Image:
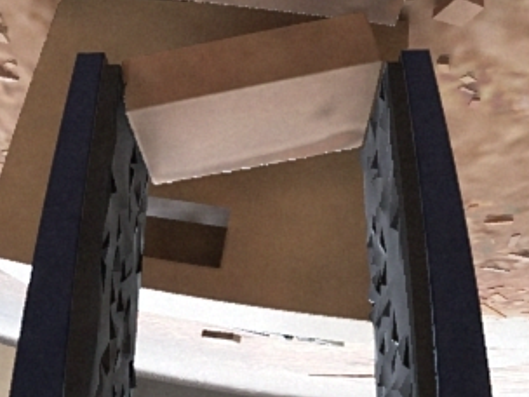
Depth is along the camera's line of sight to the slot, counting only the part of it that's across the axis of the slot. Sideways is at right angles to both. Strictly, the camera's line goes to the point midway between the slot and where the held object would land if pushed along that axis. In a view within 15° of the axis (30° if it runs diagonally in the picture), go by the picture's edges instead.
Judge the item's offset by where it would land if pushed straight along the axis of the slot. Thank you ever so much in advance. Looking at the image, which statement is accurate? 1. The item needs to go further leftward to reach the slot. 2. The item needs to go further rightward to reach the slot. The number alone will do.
1
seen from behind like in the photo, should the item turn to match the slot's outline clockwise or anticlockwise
clockwise
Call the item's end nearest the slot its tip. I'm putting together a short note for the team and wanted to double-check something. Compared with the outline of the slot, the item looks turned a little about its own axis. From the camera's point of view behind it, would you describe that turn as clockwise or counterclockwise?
Counterclockwise
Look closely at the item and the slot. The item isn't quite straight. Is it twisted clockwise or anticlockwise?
anticlockwise
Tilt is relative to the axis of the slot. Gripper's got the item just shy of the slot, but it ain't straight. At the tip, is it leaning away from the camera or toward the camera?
Toward
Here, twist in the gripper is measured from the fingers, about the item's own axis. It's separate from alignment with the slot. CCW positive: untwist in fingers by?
-10°
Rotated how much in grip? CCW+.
+10°
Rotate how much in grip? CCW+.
-10°
